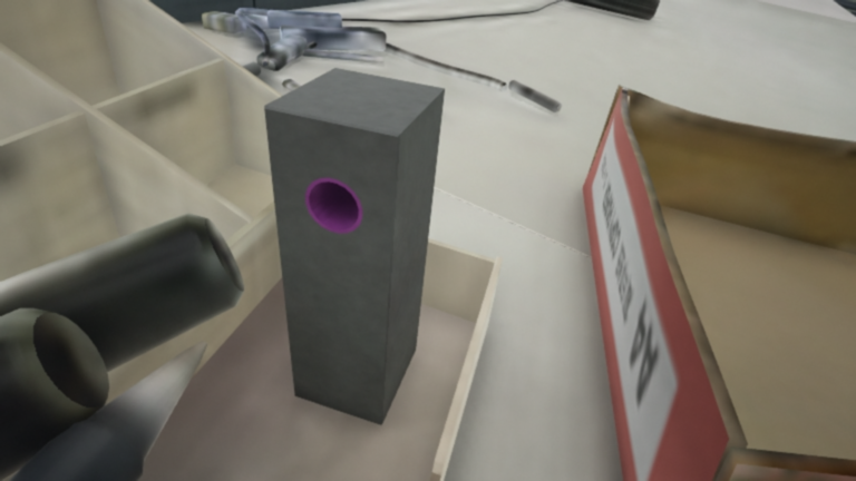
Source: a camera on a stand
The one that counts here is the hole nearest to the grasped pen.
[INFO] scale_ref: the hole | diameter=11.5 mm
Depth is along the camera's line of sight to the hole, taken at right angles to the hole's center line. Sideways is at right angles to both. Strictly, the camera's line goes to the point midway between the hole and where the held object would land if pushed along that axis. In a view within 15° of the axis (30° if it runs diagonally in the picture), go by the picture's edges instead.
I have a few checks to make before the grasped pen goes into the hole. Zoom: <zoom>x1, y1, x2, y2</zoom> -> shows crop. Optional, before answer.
<zoom>50, 11, 520, 481</zoom>
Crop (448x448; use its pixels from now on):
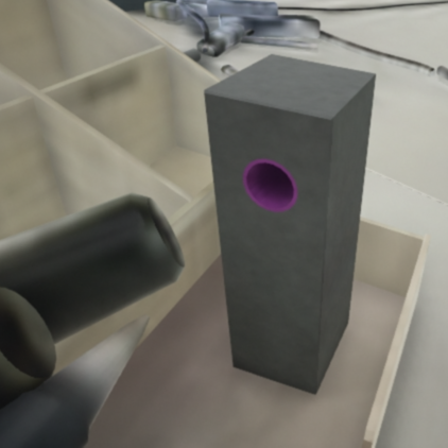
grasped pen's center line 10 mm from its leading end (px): [100, 367]
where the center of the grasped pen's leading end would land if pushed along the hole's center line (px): [264, 194]
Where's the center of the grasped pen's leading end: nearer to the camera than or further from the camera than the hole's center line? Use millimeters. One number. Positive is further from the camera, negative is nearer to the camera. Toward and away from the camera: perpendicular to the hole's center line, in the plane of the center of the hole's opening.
3
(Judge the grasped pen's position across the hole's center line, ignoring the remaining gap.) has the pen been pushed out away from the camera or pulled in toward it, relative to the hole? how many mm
pushed out away from the camera, 3 mm
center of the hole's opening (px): [269, 186]
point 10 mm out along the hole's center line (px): [248, 209]
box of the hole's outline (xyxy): [246, 162, 293, 208]
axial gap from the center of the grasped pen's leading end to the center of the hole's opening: 40 mm
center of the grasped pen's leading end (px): [146, 316]
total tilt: 2°
